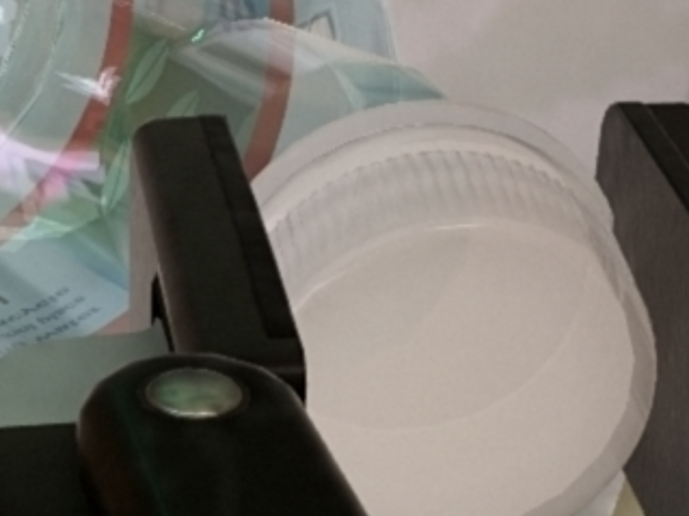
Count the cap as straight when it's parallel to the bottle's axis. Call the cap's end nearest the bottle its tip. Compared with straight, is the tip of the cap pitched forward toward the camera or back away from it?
The tip is pitched back away from the camera.

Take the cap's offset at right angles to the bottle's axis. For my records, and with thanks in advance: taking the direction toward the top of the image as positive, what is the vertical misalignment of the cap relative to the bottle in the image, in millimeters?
-2.2 mm

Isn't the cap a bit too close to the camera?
Yes

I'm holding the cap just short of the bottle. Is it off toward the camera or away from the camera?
It's off toward the camera.

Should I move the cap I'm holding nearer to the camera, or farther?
I should move it farther.

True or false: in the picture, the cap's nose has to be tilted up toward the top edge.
False
